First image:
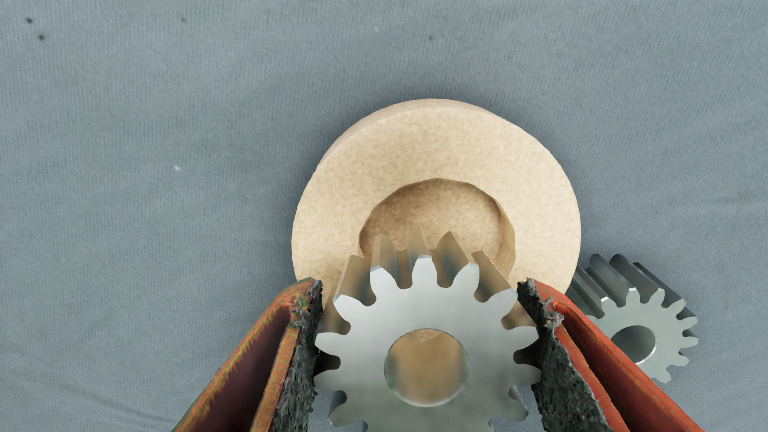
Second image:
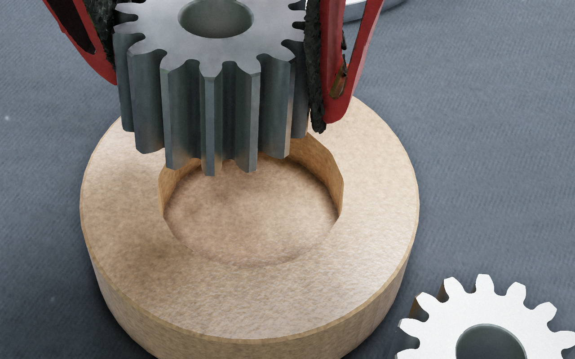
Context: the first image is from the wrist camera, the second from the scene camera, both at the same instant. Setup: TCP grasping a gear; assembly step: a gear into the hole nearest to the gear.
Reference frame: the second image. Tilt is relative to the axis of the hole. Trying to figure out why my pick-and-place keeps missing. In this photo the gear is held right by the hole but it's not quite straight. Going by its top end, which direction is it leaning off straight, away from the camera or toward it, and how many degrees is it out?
Away from the camera, 10°

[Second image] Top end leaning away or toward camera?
away

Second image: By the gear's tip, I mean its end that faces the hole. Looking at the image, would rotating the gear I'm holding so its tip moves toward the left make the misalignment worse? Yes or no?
Yes

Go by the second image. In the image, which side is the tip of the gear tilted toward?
Left

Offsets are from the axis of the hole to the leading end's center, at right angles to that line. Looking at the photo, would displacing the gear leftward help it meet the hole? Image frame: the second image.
No

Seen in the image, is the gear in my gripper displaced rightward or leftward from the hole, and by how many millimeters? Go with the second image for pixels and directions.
Leftward, 8 mm

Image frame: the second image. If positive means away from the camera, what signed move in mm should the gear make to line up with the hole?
-1 mm
